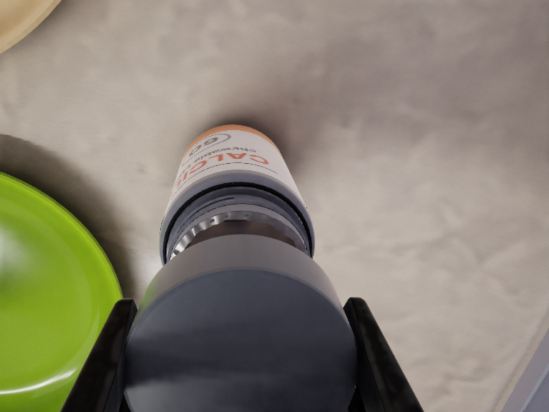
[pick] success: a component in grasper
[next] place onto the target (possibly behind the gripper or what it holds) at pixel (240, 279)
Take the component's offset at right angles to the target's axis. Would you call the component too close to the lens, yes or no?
No
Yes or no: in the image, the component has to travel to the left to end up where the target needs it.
No
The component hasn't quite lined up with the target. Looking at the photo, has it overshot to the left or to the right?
It has overshot to the left.
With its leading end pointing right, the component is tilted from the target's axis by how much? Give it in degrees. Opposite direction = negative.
1
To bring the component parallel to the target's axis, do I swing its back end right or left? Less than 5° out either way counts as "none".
none
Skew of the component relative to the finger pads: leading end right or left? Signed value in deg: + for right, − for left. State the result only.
0
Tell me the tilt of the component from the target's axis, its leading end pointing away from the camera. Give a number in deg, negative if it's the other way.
3
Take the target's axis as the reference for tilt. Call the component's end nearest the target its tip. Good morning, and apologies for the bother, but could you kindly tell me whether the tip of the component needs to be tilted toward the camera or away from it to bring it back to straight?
Toward
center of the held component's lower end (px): (241, 330)
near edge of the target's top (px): (236, 211)
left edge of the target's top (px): (166, 285)
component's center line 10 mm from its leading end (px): (241, 354)
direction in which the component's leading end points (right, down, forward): [-0.07, -0.29, 0.95]
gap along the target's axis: 21.3 mm
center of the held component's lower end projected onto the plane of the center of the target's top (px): (238, 285)
